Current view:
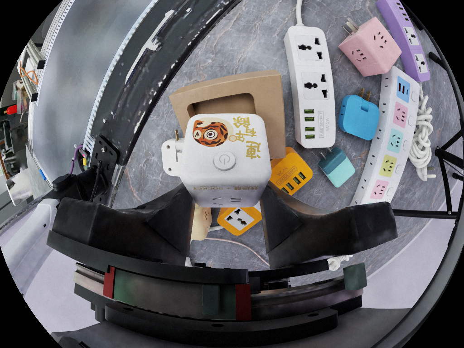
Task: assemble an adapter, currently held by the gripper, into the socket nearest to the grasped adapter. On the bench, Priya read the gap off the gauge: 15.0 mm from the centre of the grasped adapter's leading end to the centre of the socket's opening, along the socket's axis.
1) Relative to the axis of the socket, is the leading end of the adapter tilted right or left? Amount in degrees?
left, 9 degrees
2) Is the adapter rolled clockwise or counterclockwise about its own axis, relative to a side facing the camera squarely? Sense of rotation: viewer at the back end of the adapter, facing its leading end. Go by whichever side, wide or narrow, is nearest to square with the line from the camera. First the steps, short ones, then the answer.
Across its leading end, its midline runs from (199,135) to (254,135)
Square to the camera, that would run from (199,135) to (253,135)
So it's rolled about 2° counterclockwise
=> counterclockwise
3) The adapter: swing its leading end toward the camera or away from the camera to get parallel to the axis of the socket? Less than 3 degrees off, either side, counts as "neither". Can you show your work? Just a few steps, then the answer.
If it were straight, the adapter would be seen about 31° from end-on
It's seen about 50° from end-on
Its back end leans 50 - 31 = 19° away from the camera, so its leading end points toward the camera
=> away
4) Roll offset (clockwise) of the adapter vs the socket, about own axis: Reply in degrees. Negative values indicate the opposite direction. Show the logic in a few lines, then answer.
Across its leading end, its midline runs from (199,135) to (254,135)
Matched to the socket, that would run from (200,139) to (253,131)
So it's rolled about 13° clockwise
=> 13
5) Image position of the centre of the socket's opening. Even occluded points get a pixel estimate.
(225,128)
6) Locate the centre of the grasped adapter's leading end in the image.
(226,135)
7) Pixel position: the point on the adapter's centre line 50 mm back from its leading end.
(225,188)
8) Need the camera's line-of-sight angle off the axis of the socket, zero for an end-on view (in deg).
29 degrees
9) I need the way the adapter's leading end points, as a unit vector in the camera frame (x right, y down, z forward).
[-0.01, -0.89, 0.45]
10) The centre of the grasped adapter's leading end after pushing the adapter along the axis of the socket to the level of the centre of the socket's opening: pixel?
(228,127)
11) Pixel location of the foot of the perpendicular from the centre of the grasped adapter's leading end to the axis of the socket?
(223,135)
